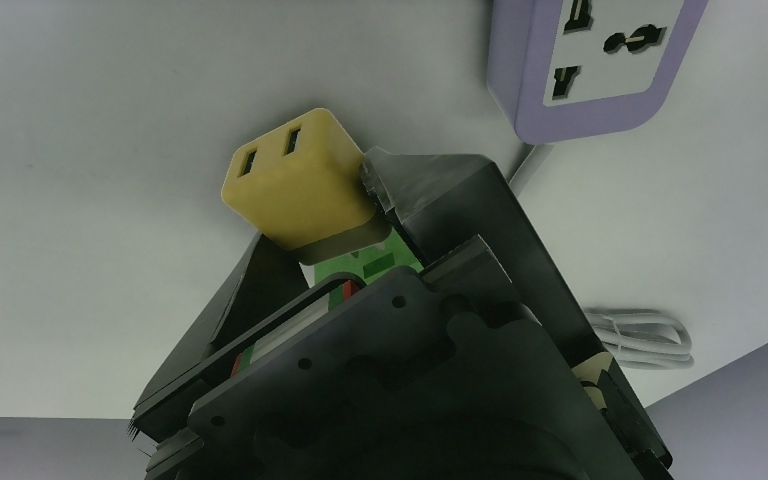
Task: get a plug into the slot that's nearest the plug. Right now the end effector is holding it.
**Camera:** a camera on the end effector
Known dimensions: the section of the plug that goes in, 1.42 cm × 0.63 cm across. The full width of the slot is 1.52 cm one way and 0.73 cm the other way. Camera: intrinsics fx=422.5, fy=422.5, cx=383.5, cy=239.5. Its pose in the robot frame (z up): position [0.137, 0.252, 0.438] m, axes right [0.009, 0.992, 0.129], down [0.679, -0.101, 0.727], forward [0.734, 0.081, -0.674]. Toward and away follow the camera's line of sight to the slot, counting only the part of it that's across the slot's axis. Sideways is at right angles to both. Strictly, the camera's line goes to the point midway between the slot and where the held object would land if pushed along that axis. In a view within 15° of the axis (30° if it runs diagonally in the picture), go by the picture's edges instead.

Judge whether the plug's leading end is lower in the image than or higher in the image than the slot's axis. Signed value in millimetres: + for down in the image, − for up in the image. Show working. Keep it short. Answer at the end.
Leading end at (370, 251), slot at (378, 265)
Gap along the axis ≈ 8.8 mm
Pushed straight in, it lands at (380, 261)
Its miss has a component of 4.3 px up in the image
Scale that way ≈ 2.33 px/mm
Offset = 4.3 / 2.33 = 1.8 mm
Final answer: -1.8

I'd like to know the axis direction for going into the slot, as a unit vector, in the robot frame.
[0.87, 0.50, 0.00]

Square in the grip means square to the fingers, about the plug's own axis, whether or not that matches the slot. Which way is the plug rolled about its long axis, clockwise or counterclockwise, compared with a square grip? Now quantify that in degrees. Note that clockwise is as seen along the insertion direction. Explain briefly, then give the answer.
Across its leading end, its midline runs from (355, 255) to (385, 246)
Square in the fingers, that would run from (356, 260) to (384, 241)
So it's rolled about 21° clockwise
Final answer: clockwise, 21 degrees

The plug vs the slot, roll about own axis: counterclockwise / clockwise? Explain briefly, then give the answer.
Across its leading end, its midline runs from (355, 255) to (385, 246)
Matched to the slot, that would run from (355, 258) to (384, 243)
So it's rolled about 10° clockwise
Final answer: clockwise

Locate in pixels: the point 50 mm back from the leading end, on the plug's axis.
(293, 173)

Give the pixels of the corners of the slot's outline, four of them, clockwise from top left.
(362, 266), (392, 251), (395, 264), (364, 279)

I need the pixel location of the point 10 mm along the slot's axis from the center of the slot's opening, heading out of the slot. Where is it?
(366, 253)

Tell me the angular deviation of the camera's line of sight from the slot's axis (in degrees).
45 degrees

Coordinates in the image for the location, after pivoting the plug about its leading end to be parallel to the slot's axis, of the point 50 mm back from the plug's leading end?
(292, 173)
